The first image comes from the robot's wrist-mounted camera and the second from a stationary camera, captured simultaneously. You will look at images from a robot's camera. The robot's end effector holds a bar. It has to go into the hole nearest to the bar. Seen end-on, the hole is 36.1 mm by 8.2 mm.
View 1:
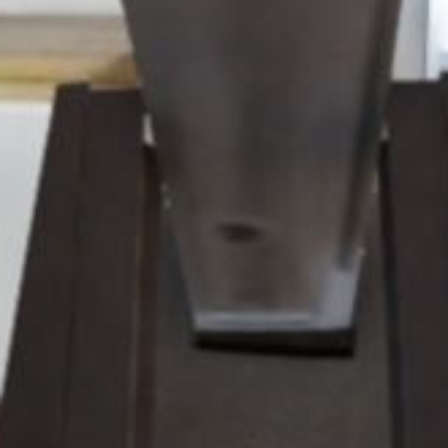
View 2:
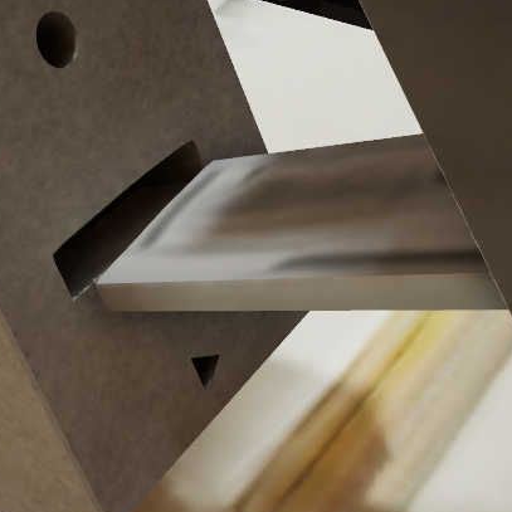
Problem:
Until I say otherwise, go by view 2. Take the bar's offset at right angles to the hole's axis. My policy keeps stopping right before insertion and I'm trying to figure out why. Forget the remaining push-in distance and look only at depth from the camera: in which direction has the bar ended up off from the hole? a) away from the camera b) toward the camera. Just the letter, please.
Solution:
a

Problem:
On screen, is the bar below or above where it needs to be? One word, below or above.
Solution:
below

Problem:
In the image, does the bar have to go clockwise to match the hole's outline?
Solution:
Yes.
